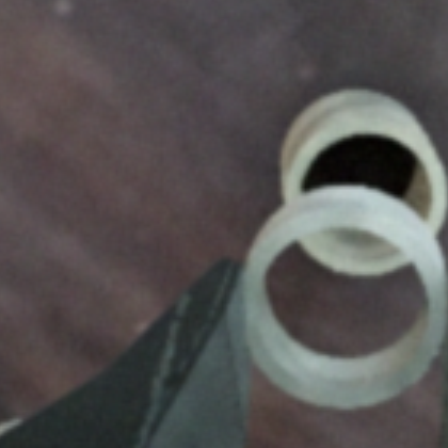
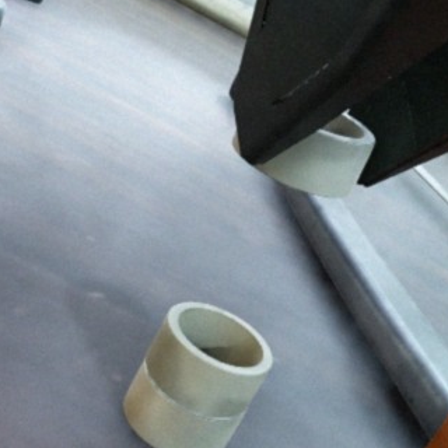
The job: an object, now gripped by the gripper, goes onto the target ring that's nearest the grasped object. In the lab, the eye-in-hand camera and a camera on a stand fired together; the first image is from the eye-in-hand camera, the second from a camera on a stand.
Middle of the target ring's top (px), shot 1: (366, 197)
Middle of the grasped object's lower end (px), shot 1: (346, 282)
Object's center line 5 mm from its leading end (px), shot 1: (344, 296)
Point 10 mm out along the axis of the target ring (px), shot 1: (371, 219)
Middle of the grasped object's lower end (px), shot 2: (292, 166)
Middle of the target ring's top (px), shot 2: (221, 336)
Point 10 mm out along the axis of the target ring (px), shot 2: (245, 292)
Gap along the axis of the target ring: 35 mm
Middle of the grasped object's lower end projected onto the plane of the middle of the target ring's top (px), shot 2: (201, 333)
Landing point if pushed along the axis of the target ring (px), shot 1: (332, 194)

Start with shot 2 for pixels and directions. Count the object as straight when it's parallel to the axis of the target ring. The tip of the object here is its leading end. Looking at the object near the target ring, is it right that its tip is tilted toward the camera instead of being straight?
No

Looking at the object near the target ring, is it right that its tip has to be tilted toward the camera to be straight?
Yes

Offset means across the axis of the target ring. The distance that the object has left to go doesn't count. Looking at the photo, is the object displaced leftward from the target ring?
Yes

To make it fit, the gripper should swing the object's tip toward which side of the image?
Left

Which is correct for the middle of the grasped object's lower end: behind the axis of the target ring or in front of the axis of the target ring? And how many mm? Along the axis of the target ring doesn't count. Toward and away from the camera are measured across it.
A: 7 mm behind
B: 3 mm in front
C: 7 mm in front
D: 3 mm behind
B

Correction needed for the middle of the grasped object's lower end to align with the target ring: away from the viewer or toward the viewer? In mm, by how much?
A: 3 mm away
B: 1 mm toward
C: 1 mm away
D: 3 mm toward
A
